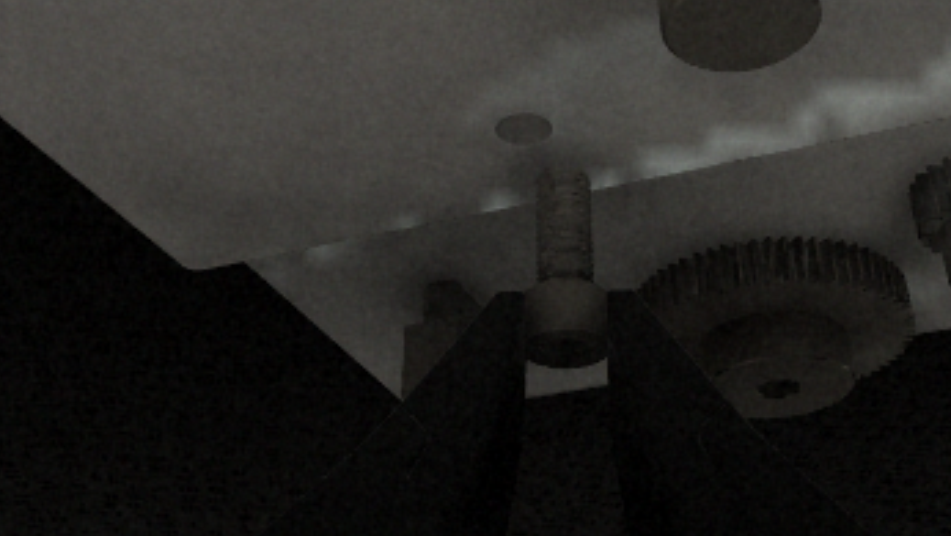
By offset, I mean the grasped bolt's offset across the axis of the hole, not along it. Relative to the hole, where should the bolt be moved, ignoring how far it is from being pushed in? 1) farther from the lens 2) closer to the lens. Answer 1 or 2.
1
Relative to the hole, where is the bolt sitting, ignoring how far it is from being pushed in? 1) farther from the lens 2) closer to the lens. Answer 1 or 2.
2
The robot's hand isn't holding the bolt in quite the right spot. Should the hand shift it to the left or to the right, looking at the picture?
It should shift it to the left.
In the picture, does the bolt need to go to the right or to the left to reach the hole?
It needs to go to the left.
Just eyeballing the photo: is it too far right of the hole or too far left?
It's too far right.
